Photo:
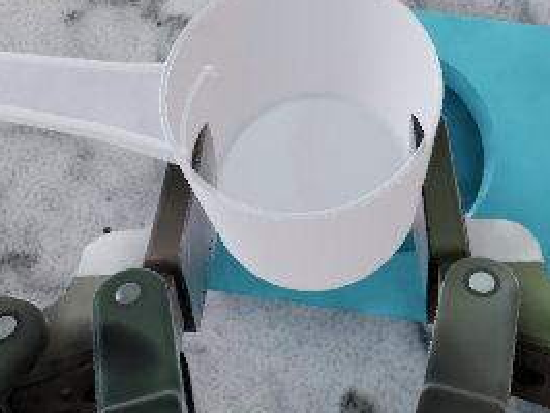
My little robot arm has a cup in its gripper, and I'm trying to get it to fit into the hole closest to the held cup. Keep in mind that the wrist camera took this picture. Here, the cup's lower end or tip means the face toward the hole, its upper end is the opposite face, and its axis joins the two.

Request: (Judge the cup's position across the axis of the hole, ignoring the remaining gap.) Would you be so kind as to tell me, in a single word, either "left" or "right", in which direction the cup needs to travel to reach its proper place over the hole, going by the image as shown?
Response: right

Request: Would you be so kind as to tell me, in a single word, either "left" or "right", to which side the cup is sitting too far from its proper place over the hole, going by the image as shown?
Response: left

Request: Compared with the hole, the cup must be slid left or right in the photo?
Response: Right

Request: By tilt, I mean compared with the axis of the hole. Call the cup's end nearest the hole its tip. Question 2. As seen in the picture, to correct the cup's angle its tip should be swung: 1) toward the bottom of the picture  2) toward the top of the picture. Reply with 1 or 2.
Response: 2

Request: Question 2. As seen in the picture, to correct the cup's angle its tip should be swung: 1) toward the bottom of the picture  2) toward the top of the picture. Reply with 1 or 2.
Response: 2

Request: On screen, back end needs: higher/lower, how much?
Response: Lower, 14°

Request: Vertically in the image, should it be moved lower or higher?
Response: Higher
